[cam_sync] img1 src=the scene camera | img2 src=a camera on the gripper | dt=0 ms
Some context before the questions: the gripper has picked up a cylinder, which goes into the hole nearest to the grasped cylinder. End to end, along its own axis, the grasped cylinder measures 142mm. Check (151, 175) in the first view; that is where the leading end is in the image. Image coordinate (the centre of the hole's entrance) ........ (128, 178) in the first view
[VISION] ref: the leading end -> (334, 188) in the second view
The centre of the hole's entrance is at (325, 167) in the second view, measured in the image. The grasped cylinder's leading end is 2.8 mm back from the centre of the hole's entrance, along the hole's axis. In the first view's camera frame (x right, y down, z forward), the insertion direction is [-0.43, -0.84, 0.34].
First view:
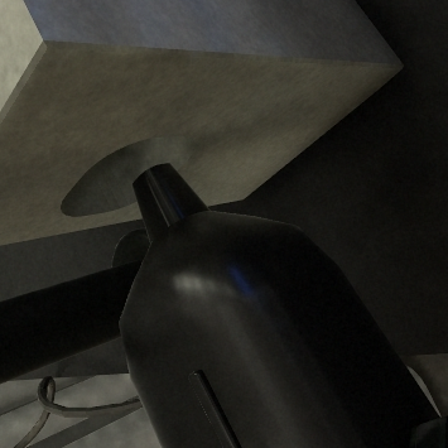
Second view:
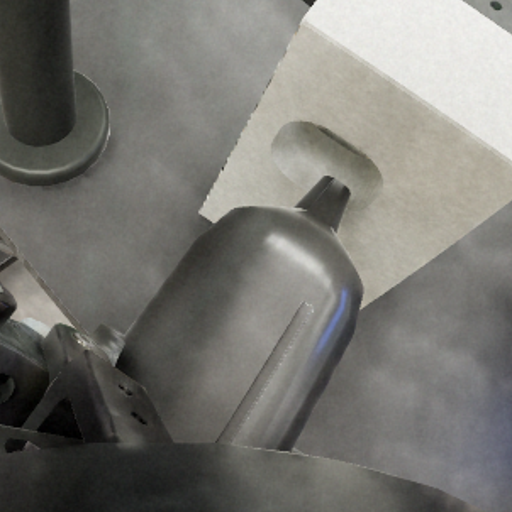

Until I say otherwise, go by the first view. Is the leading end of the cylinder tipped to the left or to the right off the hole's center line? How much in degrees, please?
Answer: 1.0 deg left
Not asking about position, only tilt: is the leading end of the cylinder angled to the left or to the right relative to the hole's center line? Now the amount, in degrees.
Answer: 1.0 deg left
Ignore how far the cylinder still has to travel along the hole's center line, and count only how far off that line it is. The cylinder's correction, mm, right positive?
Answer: -5.0 mm
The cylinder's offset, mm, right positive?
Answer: 5.0 mm
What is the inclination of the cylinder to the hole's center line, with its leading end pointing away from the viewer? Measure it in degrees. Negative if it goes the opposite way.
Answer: -1.0
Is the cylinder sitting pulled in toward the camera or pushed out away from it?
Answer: Pulled in toward the camera, 2.3 mm.
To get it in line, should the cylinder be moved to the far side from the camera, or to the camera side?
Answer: To the far side from the camera, 2.3 mm.
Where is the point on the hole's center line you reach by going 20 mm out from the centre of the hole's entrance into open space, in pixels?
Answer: (167, 254)
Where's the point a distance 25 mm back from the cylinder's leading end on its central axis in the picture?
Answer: (205, 273)
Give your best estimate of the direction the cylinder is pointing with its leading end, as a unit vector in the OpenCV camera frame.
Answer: [-0.44, -0.84, 0.32]
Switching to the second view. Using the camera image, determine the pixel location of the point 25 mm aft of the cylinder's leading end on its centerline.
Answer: (290, 259)
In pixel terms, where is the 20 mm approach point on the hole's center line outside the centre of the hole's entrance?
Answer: (291, 222)
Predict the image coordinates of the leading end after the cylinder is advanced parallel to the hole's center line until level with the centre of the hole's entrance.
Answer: (338, 181)
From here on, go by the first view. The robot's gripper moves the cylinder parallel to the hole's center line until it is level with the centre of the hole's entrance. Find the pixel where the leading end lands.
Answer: (146, 165)
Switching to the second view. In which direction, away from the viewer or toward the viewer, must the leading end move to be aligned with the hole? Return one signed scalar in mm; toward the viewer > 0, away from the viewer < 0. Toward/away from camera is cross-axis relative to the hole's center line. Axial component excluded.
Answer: 2.2
